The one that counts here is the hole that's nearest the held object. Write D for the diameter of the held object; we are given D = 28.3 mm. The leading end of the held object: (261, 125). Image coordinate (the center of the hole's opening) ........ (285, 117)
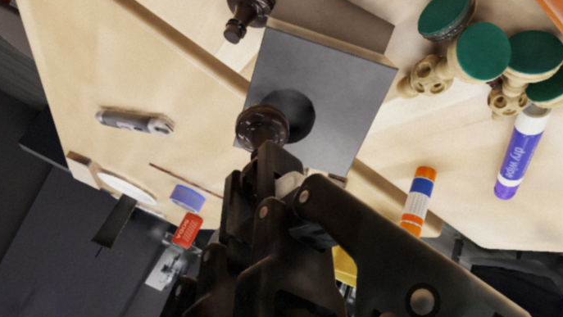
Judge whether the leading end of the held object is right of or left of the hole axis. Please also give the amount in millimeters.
Left, 13 mm
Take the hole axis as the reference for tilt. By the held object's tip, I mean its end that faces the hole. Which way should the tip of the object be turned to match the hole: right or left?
Right
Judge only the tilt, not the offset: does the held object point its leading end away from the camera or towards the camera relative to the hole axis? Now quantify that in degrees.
Towards, 10°
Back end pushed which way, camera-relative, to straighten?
Toward the camera.
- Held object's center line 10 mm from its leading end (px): (262, 136)
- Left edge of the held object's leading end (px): (235, 125)
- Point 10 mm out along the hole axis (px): (285, 124)
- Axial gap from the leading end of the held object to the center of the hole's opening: 13 mm
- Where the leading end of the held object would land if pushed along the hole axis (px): (263, 116)
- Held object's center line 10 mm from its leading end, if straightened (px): (260, 133)
